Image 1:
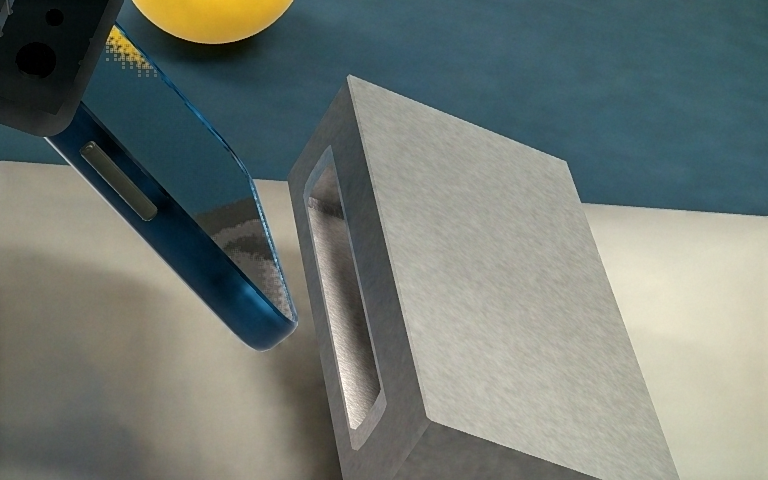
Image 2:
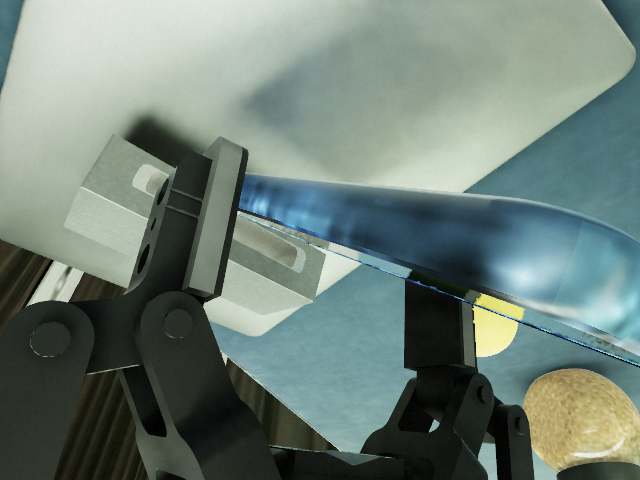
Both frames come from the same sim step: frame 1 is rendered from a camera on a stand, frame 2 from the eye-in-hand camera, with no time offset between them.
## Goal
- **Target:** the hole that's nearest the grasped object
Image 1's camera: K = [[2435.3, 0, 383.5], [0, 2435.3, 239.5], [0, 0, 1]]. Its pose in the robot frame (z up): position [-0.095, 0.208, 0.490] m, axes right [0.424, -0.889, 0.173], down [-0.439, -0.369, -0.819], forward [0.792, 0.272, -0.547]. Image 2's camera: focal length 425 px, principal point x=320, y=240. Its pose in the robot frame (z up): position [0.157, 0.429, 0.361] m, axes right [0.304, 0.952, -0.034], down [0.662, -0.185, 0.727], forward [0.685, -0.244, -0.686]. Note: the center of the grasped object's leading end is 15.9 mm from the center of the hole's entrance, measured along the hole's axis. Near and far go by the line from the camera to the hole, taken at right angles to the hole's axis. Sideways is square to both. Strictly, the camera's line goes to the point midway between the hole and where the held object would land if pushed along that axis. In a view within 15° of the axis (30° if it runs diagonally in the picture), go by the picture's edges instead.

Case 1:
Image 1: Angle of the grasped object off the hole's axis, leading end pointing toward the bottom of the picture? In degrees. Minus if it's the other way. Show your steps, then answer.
Leading end at x=260, y=263
30 mm back along its center line: x=163, y=160
If it were straight, that would be at x=121, y=213
The difference has a component of 64.4 px toward the top of the picture
At about 5.26 px/mm, that's 64.4 / 5.26 = 12.2 mm
Its tail end leans asin(12.2 / 30) = 24° that way, so its leading end points toward the bottom of the picture
So: 24

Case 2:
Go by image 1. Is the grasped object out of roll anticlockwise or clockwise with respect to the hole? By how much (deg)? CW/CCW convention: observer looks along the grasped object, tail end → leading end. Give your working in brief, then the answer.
Across its leading end, its midline runs from x=243, y=277 to x=278, y=250
Matched to the hole, that would run from x=242, y=275 to x=279, y=251
So it's rolled about 8° anticlockwise
So: anticlockwise, 8°

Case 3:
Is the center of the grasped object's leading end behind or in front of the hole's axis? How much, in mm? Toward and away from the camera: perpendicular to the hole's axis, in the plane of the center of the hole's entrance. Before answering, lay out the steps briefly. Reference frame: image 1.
Image 1: leading end at x=260, y=263, hole at x=341, y=289
Image 2: leading end at x=252, y=210, hole at x=228, y=222
Let g be the gap along the axis, d the offset away from image 1's camera, and s the offset downward in image 1
s ≈ 0.7 mm
In image 1 it looks 16.4 mm out along the axis: 0.93 g + 0.37 d = 16.4
In image 2 it looks 11.5 mm out along the axis: 0.5 g + 0.75 d + 0.43 s = 11.5
Solving: g = 15.9 mm, d = 4.3 mm
So: behind, 4.3 mm

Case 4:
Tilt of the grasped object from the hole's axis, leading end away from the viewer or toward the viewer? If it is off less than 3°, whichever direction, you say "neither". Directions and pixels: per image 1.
away
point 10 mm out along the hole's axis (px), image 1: x=296, y=272
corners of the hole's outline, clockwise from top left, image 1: x=331, y=158, x=381, y=392, x=352, y=436, x=306, y=199
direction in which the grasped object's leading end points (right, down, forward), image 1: [0.59, 0.66, 0.47]
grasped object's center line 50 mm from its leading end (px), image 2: x=303, y=225
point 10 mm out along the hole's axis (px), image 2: x=238, y=215
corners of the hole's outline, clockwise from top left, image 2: x=154, y=169, x=298, y=248, x=292, y=268, x=143, y=189
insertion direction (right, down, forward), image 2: [-0.58, 0.26, 0.77]
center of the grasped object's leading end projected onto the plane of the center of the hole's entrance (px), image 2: x=237, y=220
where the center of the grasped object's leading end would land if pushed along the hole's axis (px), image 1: x=332, y=289
